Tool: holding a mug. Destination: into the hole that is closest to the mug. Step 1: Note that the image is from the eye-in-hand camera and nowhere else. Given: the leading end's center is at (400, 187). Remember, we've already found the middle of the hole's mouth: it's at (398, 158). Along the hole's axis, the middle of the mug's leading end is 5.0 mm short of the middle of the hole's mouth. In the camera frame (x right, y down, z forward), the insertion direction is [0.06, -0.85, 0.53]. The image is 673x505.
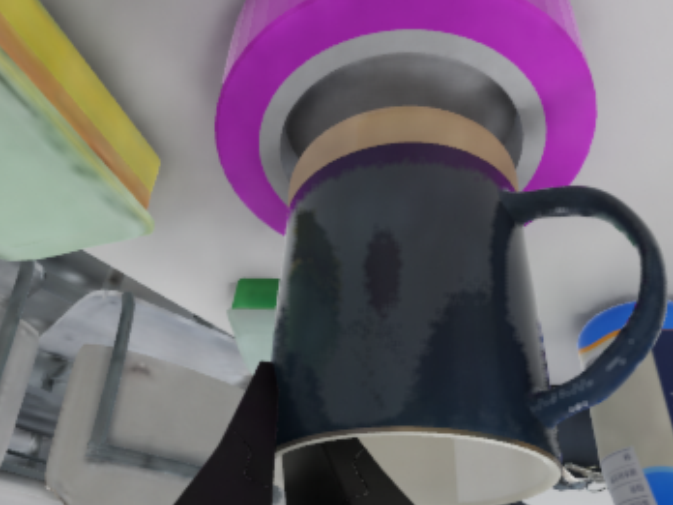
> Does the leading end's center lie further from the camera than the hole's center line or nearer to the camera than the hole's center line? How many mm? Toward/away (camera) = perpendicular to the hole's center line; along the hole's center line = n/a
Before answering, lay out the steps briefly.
Leading end at (400, 187), hole at (398, 158)
Gap along the axis ≈ 5.0 mm
Pushed straight in, it lands at (400, 176)
Its miss has a component of 18.5 px further from the camera
Scale that way ≈ 2.05 px/mm
Offset = 18.5 / 2.05 = 9.0 mm
=> Further, 9.0 mm
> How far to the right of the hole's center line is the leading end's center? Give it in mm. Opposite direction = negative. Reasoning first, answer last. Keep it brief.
Leading end at (400, 187), hole at (398, 158)
Gap along the axis ≈ 5.0 mm
Pushed straight in, it lands at (400, 176)
Its miss has a component of 1.4 px to the right
Scale that way ≈ 2.86 px/mm
Offset = 1.4 / 2.86 = 0.5 mm
=> 0.5
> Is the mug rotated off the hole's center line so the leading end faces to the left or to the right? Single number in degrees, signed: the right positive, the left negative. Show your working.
Leading end at (400, 187)
50 mm back along its center line: (402, 308)
If it were straight, that would be at (402, 307)
The difference has a component of 0.4 px to the right
At about 3.25 px/mm, that's 0.4 / 3.25 = 0.1 mm
Its tail end leans asin(0.1 / 50) = 0° that way
=> 0
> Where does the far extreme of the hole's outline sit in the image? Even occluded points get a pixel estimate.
(399, 233)
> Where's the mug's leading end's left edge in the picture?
(297, 192)
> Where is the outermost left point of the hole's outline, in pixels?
(281, 164)
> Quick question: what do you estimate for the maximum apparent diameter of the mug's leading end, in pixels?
214 px
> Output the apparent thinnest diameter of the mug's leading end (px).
146 px
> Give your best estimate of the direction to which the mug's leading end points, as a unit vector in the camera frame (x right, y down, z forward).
[0.05, -0.86, 0.51]
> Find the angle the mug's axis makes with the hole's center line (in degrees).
1 deg
